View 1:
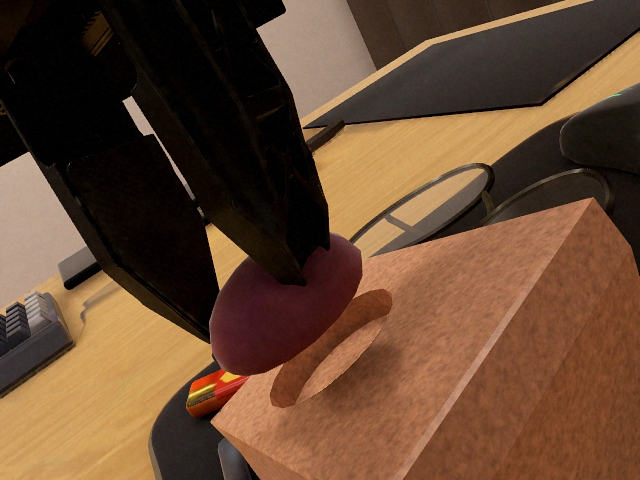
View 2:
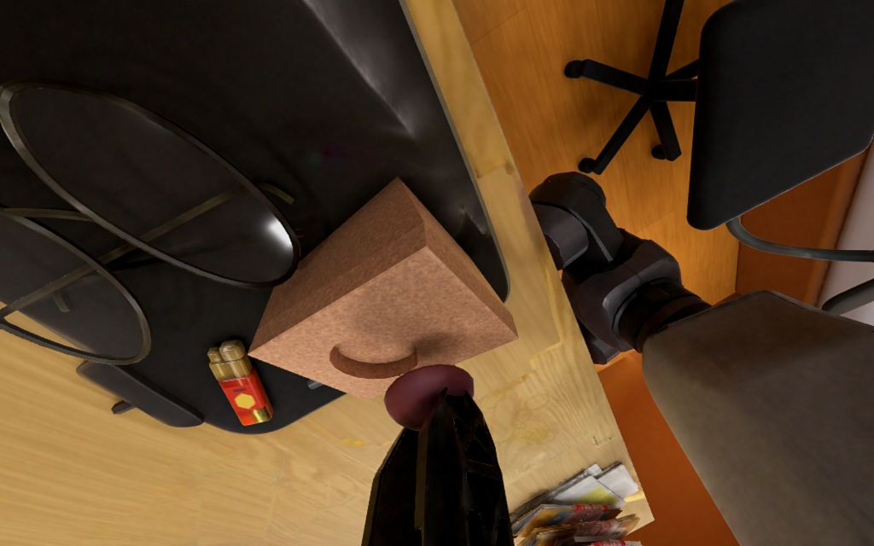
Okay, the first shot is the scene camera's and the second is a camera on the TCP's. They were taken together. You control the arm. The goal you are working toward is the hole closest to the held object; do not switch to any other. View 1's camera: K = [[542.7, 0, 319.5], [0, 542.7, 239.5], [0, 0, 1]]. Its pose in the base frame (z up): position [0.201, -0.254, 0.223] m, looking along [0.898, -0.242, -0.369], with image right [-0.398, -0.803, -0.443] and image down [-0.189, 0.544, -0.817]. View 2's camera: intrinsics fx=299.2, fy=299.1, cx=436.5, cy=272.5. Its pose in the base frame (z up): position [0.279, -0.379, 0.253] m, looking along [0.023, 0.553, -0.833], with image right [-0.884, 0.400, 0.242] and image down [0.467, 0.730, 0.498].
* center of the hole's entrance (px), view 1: [329, 344]
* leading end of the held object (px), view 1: [295, 311]
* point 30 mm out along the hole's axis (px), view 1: [257, 266]
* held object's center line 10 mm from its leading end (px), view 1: [267, 279]
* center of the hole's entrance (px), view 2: [375, 359]
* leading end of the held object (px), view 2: [428, 387]
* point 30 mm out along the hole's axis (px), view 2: [371, 422]
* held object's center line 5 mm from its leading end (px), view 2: [431, 398]
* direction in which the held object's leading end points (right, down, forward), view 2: [-0.20, -0.65, 0.73]
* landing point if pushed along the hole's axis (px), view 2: [426, 347]
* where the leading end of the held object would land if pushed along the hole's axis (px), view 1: [352, 373]

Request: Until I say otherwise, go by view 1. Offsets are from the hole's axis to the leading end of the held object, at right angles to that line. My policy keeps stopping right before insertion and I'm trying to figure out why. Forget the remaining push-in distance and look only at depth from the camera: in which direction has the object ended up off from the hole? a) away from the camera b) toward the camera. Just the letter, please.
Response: b

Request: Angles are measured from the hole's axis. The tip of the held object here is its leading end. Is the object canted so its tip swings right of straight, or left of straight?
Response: Left

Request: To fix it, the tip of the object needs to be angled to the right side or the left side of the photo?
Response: It needs to be angled to the right side.

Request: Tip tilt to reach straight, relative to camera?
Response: 8° toward the camera.

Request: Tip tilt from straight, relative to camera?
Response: 8° away from the camera.

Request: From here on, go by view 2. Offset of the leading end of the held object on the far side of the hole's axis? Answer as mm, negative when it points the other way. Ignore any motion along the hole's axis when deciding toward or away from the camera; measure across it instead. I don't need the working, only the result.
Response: -10

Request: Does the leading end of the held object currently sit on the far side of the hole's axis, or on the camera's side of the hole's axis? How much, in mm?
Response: 10 mm to the camera's side
